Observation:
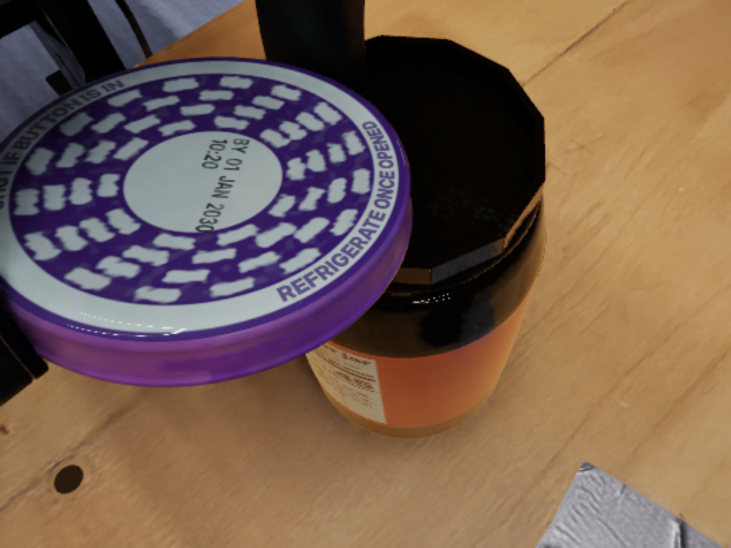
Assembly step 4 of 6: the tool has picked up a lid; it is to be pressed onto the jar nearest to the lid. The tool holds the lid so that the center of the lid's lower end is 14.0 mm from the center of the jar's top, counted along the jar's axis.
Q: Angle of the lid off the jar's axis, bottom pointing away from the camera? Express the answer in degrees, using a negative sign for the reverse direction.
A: -12
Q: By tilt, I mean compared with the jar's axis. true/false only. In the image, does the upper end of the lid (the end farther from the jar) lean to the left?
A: false
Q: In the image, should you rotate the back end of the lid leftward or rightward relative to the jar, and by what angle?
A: Leftward, 8°
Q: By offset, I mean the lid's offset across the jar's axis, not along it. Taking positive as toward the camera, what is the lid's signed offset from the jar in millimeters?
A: +16.0 mm
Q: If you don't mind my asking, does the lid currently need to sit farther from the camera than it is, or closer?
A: farther
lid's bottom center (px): (212, 208)
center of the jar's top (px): (401, 138)
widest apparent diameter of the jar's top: 289 px
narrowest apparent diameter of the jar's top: 232 px
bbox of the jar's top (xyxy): [257, 35, 545, 267]
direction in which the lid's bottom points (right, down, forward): [-0.09, 0.69, 0.72]
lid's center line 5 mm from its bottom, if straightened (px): (203, 192)
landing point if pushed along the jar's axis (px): (233, 247)
